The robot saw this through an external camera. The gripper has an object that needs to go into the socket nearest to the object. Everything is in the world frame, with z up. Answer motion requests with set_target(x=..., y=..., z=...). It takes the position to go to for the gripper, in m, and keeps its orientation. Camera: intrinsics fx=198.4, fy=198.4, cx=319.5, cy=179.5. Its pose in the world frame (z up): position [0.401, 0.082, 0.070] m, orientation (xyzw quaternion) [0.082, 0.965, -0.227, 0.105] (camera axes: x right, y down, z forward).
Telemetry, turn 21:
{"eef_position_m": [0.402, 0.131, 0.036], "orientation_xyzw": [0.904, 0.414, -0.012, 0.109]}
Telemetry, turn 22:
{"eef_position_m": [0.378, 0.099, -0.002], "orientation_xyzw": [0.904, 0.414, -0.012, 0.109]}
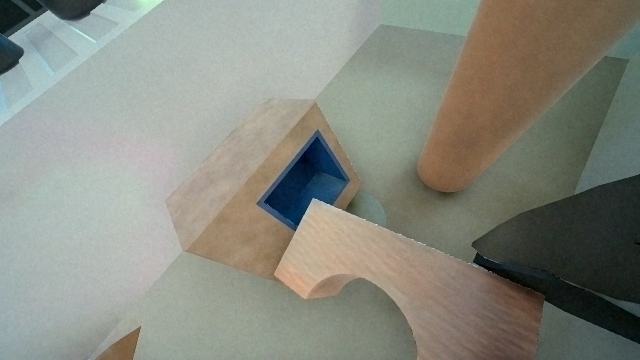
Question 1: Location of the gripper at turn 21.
[0.402, 0.131, 0.036]
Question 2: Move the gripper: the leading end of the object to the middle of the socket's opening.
set_target(x=0.374, y=0.080, z=0.005)
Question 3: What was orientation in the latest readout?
[0.904, 0.414, -0.012, 0.109]
